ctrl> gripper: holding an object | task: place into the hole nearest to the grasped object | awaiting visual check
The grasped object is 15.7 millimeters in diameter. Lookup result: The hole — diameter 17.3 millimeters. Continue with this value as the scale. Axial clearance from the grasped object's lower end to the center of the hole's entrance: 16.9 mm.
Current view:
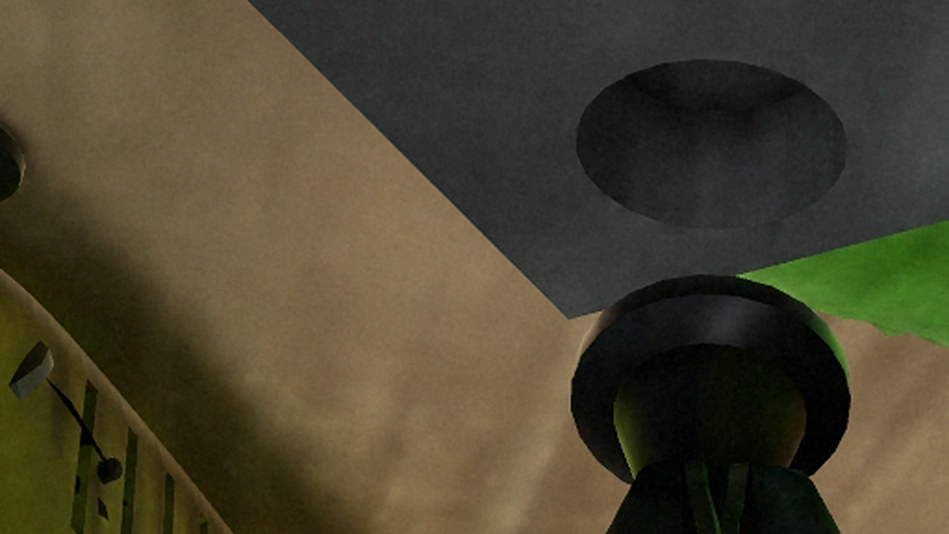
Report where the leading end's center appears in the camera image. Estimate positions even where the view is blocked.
(711, 372)
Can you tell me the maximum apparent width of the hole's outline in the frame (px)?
273
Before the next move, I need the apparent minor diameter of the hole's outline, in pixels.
169
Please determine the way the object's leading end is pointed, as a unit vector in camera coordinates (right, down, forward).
[0.04, -0.51, 0.86]
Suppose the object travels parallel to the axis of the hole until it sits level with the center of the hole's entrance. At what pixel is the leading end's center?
(720, 142)
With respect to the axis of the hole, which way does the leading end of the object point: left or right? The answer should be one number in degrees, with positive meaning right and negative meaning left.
0
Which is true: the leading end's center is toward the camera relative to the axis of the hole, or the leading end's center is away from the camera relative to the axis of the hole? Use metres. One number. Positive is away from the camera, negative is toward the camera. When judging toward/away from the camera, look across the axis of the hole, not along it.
-0.001
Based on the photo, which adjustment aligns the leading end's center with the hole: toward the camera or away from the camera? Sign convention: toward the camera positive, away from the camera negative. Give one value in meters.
-0.001
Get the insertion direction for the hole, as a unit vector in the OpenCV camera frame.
[0.05, -0.74, 0.67]
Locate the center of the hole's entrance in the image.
(711, 148)
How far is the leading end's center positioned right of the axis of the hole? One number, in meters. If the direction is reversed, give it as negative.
0.001
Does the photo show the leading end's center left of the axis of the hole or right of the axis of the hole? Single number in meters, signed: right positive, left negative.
0.001
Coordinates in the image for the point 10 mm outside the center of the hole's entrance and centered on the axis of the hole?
(705, 279)
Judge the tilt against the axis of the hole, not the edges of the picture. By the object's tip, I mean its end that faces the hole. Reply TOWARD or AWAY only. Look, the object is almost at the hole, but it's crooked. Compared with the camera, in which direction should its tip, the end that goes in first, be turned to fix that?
TOWARD
